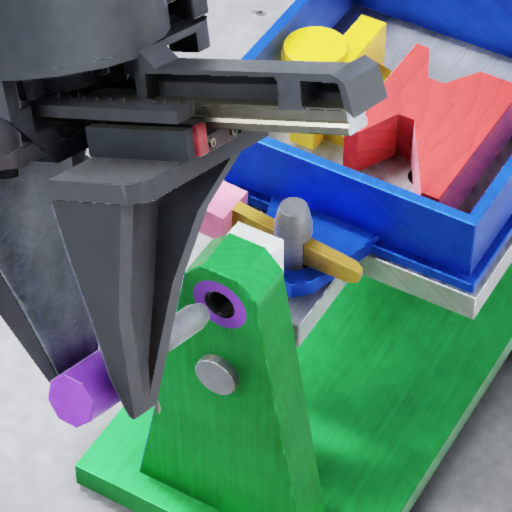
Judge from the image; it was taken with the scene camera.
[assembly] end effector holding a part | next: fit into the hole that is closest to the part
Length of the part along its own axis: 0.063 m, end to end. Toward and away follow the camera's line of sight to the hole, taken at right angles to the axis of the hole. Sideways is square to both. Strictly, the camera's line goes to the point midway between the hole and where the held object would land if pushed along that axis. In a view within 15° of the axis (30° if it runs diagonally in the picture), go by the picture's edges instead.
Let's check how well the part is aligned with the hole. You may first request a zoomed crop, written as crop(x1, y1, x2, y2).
crop(130, 250, 250, 370)
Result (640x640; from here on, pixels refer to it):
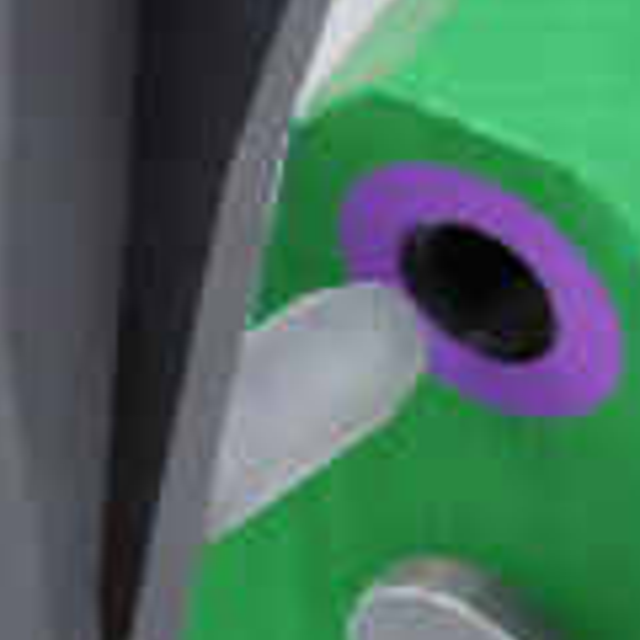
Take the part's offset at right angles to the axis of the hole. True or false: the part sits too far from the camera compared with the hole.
False
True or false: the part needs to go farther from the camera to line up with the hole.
True
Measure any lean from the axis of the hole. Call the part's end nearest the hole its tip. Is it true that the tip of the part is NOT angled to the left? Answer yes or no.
yes
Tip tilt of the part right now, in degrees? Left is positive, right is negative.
-12°
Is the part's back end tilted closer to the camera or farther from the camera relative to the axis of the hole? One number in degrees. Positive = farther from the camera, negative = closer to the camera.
-16
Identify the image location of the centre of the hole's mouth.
[479, 290]
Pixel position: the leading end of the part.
[383, 332]
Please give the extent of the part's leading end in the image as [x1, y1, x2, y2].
[331, 275, 435, 390]
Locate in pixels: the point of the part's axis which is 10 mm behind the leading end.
[281, 401]
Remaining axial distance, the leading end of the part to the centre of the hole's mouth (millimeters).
8.0 mm
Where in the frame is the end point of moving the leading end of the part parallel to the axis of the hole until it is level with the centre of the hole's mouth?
[457, 237]
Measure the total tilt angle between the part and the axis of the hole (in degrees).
20
